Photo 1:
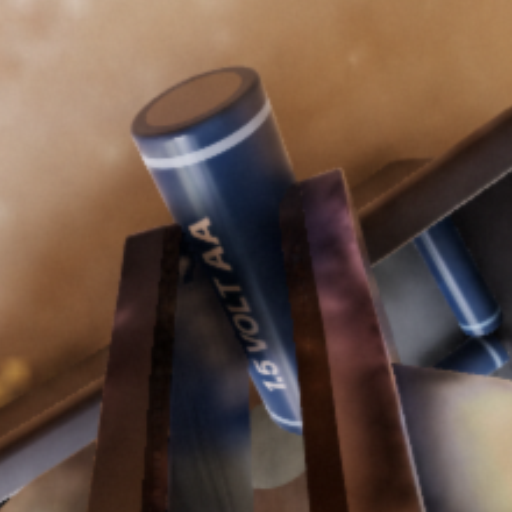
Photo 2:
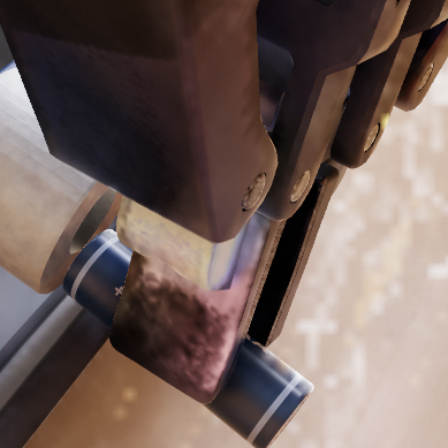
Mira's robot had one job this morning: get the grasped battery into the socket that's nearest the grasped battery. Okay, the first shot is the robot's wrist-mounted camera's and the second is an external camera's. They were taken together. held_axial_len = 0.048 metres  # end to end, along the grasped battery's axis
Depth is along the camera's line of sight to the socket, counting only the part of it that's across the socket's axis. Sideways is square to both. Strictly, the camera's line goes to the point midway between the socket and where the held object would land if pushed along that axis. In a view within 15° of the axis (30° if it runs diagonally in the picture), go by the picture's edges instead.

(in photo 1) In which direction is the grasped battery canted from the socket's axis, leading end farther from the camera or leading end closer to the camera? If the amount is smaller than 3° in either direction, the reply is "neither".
farther

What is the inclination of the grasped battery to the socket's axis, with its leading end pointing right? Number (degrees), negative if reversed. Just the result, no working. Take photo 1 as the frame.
-7

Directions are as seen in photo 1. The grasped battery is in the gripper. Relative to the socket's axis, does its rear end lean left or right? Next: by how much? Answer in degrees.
7° right
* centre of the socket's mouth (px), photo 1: (275, 438)
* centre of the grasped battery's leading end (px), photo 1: (317, 396)
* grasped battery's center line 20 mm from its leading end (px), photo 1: (273, 296)
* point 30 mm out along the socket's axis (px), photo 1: (166, 295)
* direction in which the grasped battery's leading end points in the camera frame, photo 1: [0.34, 0.77, 0.53]
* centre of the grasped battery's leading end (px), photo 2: (83, 256)
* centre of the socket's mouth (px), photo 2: (93, 221)
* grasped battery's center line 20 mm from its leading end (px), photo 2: (165, 322)
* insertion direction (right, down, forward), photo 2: [-0.82, -0.55, 0.14]
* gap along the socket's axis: 3.4 mm
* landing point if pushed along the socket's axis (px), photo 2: (68, 246)
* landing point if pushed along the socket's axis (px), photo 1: (327, 411)

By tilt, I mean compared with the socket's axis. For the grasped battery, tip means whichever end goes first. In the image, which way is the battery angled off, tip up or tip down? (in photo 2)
Tip up

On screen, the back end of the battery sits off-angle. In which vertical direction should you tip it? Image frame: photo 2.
Up
